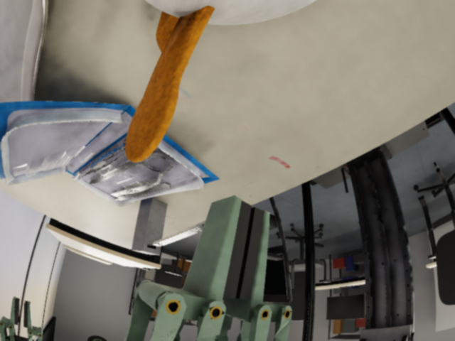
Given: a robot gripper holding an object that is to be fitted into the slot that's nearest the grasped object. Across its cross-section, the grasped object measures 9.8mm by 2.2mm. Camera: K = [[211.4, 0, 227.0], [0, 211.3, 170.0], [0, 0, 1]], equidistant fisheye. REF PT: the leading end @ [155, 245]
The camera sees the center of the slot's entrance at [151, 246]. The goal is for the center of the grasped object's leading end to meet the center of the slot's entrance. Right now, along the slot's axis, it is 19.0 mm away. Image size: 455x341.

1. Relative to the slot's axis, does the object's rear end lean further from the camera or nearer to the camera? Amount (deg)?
nearer, 14°
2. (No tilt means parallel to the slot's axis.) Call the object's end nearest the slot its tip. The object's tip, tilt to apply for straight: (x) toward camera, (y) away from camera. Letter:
x
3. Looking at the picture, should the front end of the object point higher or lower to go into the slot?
higher
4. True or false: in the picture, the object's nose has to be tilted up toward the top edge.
True
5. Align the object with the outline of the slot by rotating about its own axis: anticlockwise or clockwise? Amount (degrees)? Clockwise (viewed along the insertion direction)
Hard to tell from this view: probably between 4° clockwise and 29° anticlockwise. I'd look again from closer, or from another side.
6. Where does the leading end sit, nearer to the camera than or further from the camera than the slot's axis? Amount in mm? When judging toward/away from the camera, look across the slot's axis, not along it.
nearer, 8 mm
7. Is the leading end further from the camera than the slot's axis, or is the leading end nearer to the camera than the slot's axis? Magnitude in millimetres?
nearer, 8 mm
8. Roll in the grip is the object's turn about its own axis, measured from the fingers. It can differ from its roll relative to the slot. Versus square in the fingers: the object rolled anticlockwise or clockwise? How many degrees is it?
Can't tell exactly from this view: somewhere between 7° clockwise and 26° anticlockwise. A closer look or another angle would help.
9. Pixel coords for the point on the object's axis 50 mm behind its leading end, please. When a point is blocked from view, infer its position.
[178, 236]
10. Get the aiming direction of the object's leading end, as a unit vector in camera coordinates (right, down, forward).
[-0.65, 0.43, 0.63]
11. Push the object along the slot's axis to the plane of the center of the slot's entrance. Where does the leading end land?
[145, 244]
